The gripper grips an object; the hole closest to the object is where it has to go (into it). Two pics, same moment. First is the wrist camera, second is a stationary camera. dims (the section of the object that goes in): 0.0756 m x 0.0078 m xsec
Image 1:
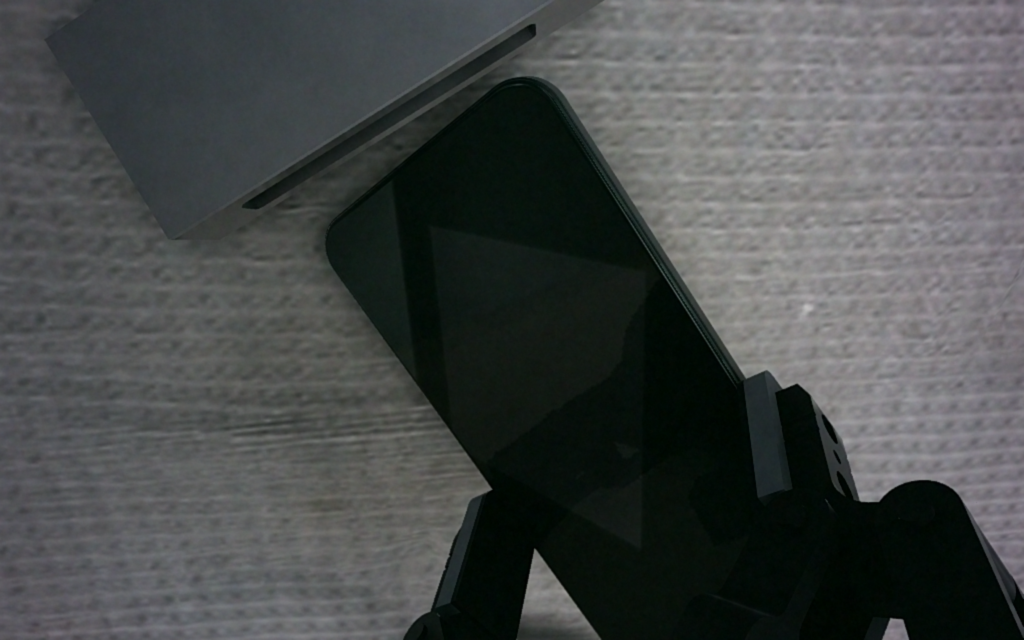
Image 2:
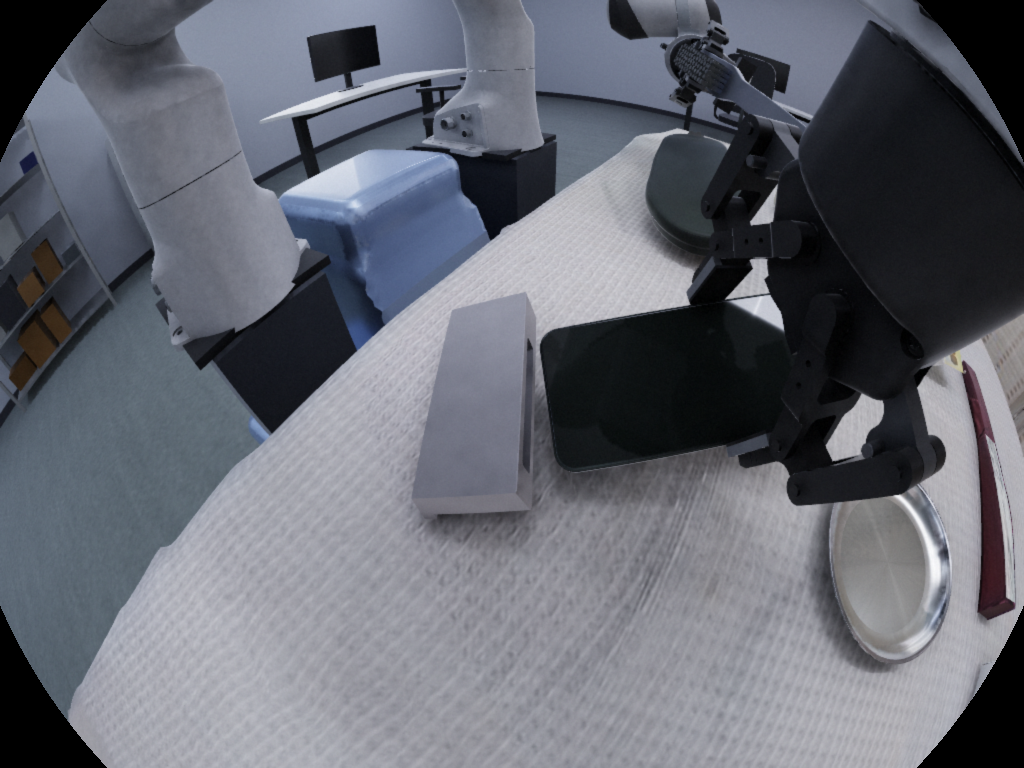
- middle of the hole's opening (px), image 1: (388, 121)
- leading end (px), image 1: (412, 155)
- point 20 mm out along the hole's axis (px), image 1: (432, 196)
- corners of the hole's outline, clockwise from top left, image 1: (237, 207), (535, 20), (536, 36), (258, 209)
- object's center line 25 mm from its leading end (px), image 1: (472, 242)
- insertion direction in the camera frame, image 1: [-0.50, -0.86, -0.07]
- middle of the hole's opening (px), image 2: (528, 398)
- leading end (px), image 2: (547, 401)
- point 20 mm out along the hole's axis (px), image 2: (567, 392)
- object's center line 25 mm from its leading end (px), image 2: (596, 393)
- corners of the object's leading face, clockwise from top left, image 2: (537, 340), (540, 345), (556, 465), (554, 464)
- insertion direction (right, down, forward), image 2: [-0.94, 0.16, 0.29]
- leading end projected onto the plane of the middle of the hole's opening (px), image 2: (531, 403)
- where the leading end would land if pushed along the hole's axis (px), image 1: (394, 124)
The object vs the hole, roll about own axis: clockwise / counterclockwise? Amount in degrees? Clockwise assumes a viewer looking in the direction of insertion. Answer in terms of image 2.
counterclockwise, 22°
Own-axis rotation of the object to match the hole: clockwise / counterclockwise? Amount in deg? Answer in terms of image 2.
clockwise, 22°
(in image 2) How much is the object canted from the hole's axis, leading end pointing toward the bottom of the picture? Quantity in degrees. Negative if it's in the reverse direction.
0
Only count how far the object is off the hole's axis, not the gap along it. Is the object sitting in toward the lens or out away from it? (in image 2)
out
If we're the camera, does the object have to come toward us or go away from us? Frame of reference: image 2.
toward us
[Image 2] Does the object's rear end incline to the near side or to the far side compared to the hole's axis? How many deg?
far side, 6°
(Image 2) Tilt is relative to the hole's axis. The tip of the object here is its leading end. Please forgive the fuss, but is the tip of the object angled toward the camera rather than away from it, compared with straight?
Yes
